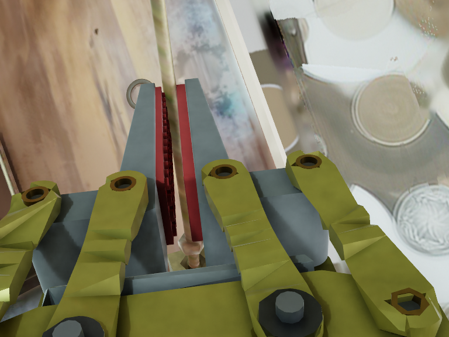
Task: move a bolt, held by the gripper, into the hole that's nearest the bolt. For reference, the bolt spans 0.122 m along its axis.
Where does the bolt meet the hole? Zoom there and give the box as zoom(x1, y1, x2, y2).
zoom(120, 180, 270, 330)
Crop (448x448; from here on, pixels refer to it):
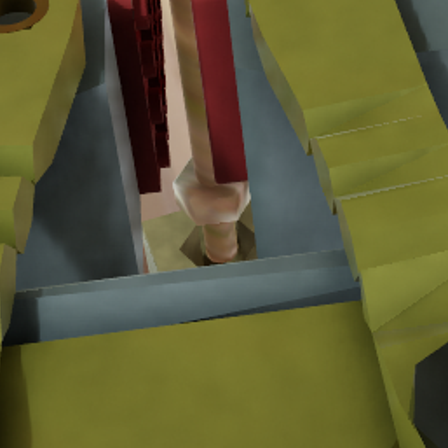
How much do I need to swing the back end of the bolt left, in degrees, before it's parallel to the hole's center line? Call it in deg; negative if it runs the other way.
0.8
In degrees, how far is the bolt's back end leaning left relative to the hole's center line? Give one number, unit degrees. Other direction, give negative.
-0.8
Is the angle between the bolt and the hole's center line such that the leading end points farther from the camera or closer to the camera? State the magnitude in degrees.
5.9° farther
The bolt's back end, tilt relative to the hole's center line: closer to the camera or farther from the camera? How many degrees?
5.9° closer
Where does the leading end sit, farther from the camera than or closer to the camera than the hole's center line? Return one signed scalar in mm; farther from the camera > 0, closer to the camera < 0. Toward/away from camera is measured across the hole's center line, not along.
-3
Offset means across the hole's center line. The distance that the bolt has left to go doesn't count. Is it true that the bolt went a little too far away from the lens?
No
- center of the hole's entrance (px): (219, 243)
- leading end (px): (222, 251)
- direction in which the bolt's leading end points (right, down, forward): [0.06, 0.80, 0.60]
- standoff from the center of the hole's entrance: 1 mm
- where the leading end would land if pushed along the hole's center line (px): (223, 258)
